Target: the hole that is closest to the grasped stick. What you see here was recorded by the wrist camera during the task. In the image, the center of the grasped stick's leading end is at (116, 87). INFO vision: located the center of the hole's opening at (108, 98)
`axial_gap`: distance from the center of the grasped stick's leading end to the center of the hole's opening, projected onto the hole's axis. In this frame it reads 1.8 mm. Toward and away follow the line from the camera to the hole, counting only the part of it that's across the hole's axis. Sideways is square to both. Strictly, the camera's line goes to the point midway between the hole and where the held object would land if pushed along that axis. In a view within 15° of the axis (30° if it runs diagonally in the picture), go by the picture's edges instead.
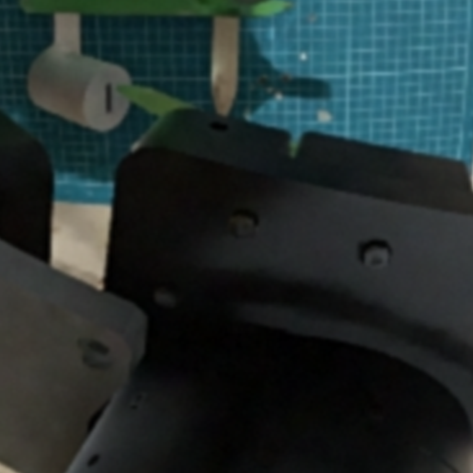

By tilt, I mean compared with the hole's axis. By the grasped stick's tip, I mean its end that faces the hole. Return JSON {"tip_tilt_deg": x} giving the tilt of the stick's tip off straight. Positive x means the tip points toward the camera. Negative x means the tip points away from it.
{"tip_tilt_deg": 10}
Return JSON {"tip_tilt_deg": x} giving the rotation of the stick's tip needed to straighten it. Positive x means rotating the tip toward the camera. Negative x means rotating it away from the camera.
{"tip_tilt_deg": -10}
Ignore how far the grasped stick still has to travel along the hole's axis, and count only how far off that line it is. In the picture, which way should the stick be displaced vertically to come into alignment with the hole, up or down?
Down
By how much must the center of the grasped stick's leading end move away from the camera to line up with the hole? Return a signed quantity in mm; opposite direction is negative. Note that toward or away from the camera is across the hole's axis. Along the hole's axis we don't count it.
0.0
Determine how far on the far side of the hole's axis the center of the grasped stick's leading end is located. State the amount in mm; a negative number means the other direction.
0.0
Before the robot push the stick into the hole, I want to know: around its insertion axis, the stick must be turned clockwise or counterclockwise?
Clockwise
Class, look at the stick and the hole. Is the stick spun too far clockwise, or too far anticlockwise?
anticlockwise
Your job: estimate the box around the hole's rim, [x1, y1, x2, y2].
[105, 82, 111, 114]
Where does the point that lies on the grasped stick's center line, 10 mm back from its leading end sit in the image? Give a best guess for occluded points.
(140, 96)
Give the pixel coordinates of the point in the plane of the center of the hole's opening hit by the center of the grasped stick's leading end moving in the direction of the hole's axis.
(113, 85)
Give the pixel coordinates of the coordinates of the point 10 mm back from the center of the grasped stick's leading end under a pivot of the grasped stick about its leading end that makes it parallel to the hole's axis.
(137, 93)
